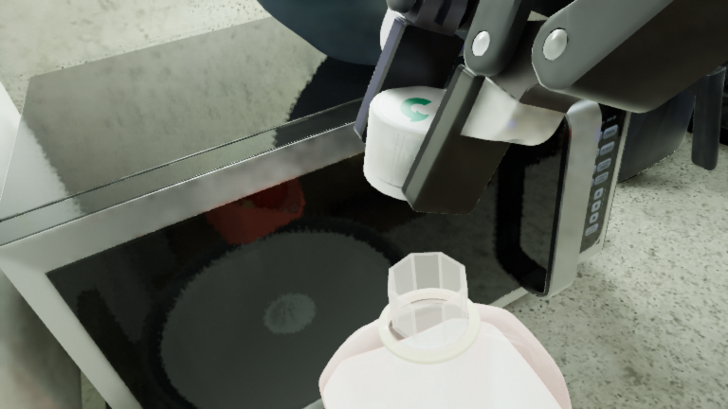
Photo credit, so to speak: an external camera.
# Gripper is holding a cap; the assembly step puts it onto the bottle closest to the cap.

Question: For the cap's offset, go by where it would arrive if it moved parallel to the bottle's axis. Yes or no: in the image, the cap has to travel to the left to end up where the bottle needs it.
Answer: No
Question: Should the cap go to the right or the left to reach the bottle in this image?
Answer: The right
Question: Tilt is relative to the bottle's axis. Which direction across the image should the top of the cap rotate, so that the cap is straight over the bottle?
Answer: Left
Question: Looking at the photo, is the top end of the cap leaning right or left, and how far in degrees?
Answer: Right, 10°
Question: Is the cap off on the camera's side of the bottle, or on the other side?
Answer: the other side
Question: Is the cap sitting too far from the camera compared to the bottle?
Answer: Yes
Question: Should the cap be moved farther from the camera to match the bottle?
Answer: No
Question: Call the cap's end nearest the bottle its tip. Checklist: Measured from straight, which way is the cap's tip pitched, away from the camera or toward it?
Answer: The tip is pitched 4° away from the camera.
